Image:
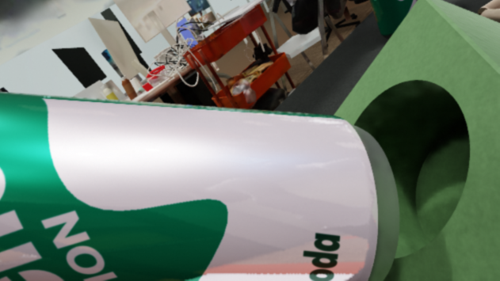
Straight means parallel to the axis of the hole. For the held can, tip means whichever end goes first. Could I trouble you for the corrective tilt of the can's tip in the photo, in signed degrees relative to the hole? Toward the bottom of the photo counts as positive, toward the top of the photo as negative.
+12°
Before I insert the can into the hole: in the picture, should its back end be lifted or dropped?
Lifted
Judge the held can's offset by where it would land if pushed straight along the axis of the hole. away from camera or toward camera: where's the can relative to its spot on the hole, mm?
toward camera, 4.0 mm
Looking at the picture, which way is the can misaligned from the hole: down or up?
Down
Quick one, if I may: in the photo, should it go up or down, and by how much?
Up, 14.3 mm
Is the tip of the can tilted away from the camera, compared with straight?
No
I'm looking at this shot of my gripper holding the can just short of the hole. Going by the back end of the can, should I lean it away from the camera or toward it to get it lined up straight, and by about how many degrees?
Toward the camera, 2°
